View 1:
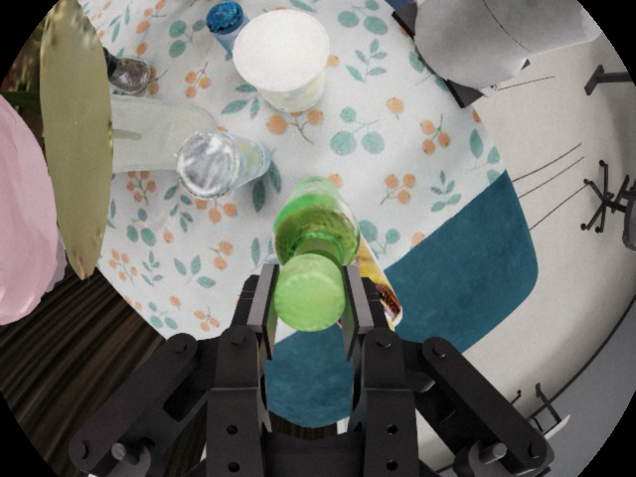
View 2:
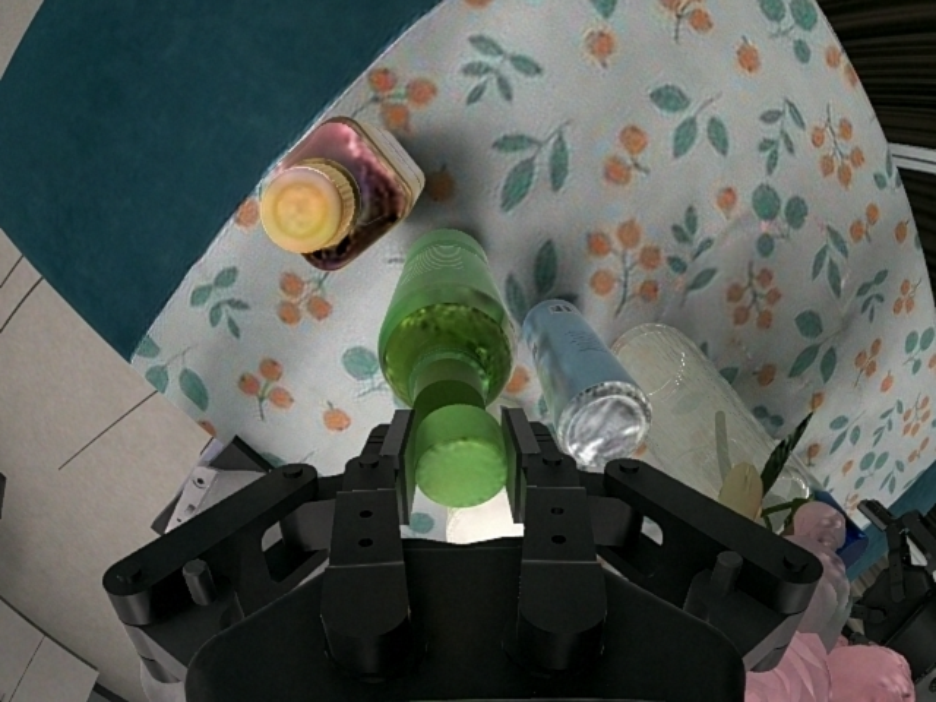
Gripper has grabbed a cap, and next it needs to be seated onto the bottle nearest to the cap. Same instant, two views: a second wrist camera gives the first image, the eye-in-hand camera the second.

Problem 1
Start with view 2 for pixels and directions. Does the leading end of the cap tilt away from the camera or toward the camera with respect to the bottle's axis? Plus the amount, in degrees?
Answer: Toward, 1°
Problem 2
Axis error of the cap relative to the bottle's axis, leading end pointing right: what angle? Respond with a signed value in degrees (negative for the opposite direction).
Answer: -1
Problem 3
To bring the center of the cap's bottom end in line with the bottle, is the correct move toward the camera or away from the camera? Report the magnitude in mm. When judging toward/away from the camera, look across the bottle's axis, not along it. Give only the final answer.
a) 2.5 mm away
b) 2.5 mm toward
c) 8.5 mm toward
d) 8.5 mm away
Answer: b
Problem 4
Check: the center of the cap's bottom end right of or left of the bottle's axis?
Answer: Right
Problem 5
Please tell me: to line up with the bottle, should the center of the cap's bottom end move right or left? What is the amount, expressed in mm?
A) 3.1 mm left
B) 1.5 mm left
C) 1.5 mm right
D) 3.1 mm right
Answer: A
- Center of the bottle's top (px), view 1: (316, 272)
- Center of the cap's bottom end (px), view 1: (310, 283)
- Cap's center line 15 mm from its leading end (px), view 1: (309, 301)
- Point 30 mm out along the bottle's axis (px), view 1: (317, 307)
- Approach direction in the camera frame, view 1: [-0.01, -0.34, 0.94]
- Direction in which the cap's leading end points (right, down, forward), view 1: [0.00, -0.33, 0.95]
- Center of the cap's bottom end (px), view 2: (459, 441)
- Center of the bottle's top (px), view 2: (449, 411)
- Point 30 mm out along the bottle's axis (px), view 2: (450, 463)
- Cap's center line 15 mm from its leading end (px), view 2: (461, 469)
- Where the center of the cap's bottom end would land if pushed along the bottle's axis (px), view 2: (458, 417)
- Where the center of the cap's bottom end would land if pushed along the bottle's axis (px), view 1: (310, 268)
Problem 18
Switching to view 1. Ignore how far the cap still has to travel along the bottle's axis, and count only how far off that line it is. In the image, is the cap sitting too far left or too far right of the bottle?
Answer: Left
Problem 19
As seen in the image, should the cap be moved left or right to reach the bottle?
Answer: Right
